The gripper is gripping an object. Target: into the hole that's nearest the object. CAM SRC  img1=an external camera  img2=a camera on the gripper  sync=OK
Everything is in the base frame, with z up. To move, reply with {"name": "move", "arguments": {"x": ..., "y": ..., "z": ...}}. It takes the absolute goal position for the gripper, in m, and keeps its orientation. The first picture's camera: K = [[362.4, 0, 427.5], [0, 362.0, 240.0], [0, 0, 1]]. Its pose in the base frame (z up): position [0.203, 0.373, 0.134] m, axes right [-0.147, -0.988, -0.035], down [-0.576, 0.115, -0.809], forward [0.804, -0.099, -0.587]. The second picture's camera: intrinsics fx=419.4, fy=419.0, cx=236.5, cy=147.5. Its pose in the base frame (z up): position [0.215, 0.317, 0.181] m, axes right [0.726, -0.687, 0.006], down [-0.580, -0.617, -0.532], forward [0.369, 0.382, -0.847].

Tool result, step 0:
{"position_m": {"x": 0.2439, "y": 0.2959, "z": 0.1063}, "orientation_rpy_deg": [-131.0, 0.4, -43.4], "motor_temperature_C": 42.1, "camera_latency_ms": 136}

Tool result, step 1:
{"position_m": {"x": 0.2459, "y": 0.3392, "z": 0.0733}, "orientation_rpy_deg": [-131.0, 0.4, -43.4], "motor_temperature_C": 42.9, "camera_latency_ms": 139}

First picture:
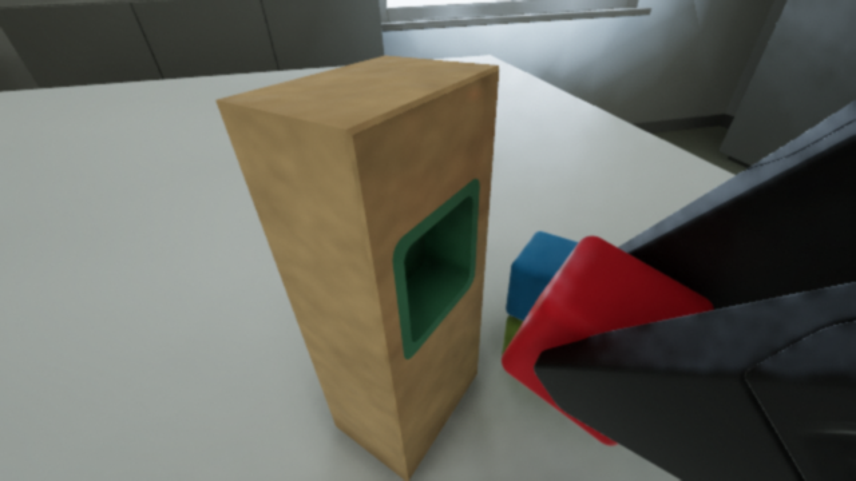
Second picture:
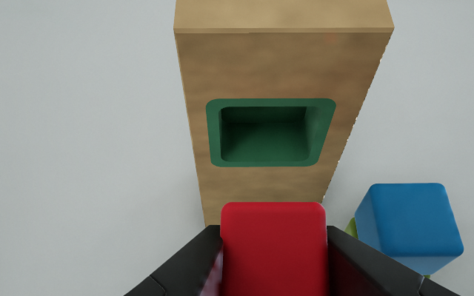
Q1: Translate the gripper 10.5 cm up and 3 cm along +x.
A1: {"name": "move", "arguments": {"x": 0.2759, "y": 0.3392, "z": 0.1783}}

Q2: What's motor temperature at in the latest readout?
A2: 42.9 C
